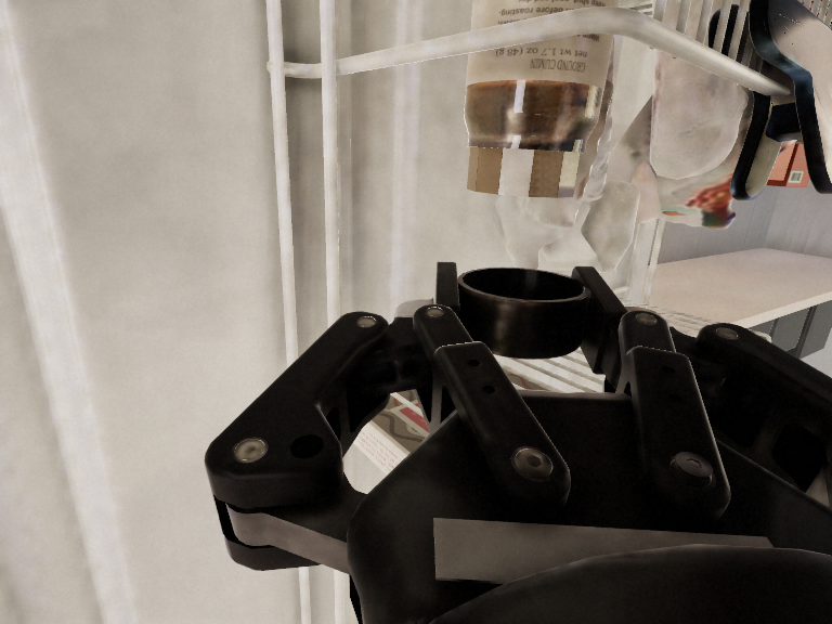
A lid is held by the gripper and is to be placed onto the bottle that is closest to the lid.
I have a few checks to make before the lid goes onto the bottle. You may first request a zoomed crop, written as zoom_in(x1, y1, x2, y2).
zoom_in(430, 140, 690, 400)
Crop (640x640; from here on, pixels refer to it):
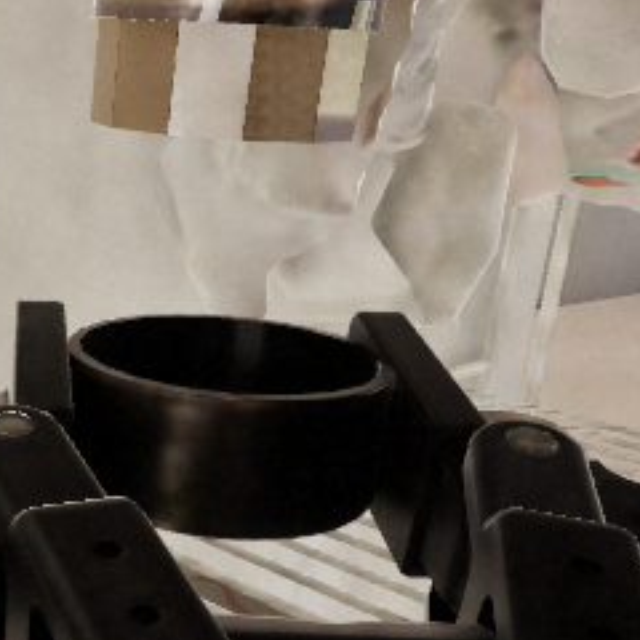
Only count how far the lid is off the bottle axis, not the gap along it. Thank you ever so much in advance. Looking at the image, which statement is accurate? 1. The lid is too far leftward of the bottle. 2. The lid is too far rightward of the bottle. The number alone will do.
2
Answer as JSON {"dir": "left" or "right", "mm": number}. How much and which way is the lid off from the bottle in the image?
{"dir": "right", "mm": 4.6}
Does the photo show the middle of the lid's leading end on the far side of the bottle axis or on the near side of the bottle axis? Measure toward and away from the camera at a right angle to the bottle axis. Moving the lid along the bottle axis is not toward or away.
near side
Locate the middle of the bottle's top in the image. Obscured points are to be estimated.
(220, 130)
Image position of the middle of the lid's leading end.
(226, 350)
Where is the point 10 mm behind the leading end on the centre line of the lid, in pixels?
(218, 419)
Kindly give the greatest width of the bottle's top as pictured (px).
260
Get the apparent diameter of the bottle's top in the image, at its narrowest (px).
17
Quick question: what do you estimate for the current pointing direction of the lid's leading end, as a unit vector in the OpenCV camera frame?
[0.03, -0.94, -0.33]
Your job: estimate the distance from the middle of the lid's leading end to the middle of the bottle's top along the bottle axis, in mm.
27.6
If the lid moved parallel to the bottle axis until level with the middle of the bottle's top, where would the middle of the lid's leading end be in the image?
(253, 143)
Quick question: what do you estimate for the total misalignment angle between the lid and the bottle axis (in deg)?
1
